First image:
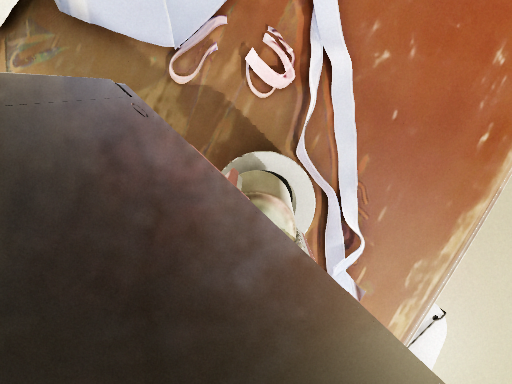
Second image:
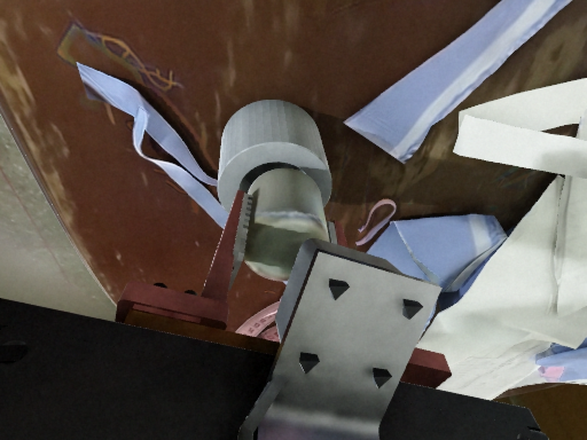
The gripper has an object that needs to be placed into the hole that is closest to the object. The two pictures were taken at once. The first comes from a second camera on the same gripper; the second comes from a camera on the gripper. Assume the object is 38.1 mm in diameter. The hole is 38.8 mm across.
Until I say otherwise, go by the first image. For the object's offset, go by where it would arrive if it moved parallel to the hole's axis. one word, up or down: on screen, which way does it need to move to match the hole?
down
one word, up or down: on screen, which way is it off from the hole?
up
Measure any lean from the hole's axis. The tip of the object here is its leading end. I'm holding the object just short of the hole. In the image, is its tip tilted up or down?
Up
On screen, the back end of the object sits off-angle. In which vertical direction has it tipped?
Down
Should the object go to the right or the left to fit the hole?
It should go to the right.
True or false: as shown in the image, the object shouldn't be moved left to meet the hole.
True
